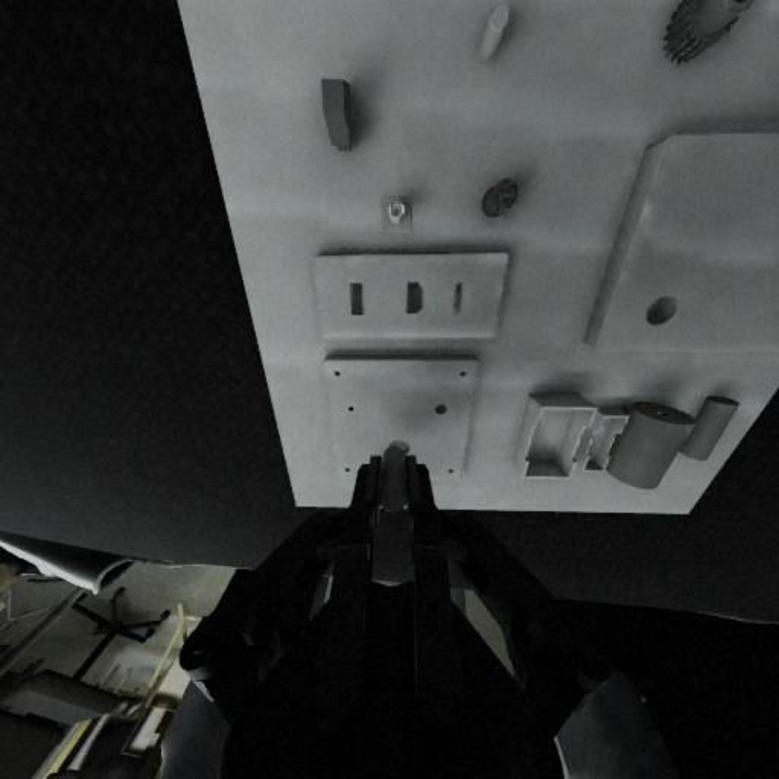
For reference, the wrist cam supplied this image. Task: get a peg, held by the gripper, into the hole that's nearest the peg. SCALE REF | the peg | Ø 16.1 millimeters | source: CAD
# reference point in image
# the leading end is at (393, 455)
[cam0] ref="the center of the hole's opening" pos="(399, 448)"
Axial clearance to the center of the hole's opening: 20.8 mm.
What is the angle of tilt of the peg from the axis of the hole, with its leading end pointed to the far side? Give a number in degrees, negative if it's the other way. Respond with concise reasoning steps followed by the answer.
If it were straight, the peg would be seen about 40° from end-on
It's seen about 28° from end-on
Its rear end leans 40 - 28 = 12° to the near side, so its leading end points to the far side
=> 12
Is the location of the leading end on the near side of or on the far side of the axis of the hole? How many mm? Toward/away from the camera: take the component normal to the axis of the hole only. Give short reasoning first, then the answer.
Leading end at (393, 455), hole at (399, 448)
Gap along the axis ≈ 20.8 mm
Pushed straight in, it lands at (394, 439)
Its miss has a component of 9.5 px to the near side
Scale that way ≈ 0.99 px/mm
Offset = 9.5 / 0.99 = 9.6 mm
=> 9.6 mm to the near side
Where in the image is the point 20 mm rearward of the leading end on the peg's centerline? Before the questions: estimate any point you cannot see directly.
(393, 470)
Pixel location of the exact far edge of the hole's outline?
(399, 456)
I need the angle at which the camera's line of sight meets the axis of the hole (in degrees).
38
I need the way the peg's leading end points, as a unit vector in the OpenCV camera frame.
[0.03, -0.22, 0.98]
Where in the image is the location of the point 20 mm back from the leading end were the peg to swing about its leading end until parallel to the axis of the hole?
(393, 475)
